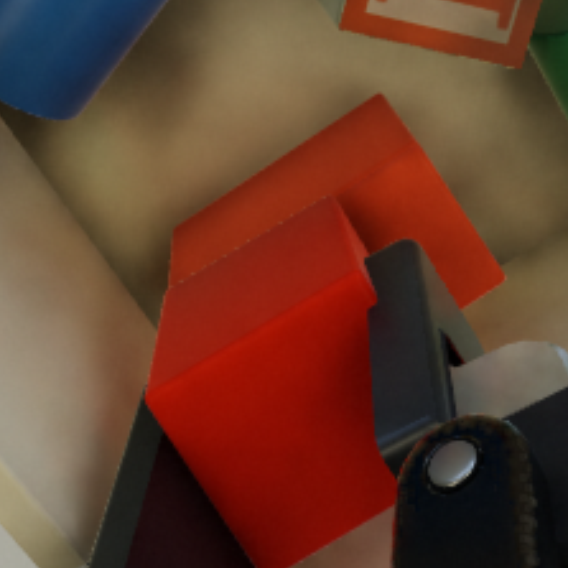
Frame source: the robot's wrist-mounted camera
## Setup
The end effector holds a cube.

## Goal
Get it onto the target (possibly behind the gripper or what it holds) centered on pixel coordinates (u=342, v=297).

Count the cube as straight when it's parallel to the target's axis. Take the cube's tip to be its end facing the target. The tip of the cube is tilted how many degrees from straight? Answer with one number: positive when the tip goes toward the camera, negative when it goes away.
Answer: -6°

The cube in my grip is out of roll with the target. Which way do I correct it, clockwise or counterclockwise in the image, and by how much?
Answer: Counterclockwise, by 4°.

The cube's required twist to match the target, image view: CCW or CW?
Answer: CCW

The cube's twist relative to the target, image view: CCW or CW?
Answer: CW

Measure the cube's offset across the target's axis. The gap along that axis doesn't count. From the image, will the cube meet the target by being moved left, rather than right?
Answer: No

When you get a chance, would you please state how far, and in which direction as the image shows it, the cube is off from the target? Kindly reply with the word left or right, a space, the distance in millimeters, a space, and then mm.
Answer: left 8.0 mm
